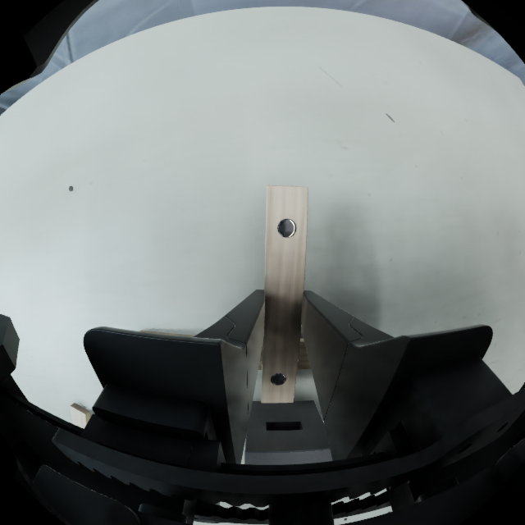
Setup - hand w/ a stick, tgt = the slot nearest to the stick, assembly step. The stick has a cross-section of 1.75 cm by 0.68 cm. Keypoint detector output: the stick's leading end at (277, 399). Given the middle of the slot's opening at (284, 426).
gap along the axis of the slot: 12.7 mm
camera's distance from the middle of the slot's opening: 14.0 cm
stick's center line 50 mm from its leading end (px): (282, 318)
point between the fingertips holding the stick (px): (279, 300)
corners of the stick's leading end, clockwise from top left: (261, 395), (292, 395), (293, 403), (261, 403)
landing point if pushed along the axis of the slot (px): (276, 417)
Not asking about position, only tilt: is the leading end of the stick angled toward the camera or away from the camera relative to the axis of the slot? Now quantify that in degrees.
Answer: away, 13°
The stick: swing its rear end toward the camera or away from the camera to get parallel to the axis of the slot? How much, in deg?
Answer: away, 13°
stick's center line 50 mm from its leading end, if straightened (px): (280, 312)
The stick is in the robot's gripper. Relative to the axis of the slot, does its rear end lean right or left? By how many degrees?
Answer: right, 1°
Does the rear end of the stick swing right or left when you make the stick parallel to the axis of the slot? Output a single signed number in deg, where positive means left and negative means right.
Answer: 1
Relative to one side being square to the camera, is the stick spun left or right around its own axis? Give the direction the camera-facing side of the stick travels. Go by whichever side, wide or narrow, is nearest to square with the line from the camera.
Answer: right
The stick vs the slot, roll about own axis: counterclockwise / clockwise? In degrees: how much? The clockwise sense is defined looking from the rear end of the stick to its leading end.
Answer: 0°
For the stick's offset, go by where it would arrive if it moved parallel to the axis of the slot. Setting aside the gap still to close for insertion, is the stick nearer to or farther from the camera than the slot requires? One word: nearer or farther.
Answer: farther
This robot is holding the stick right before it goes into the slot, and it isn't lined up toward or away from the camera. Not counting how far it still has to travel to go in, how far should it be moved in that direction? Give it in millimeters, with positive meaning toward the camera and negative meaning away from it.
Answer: +8.4 mm
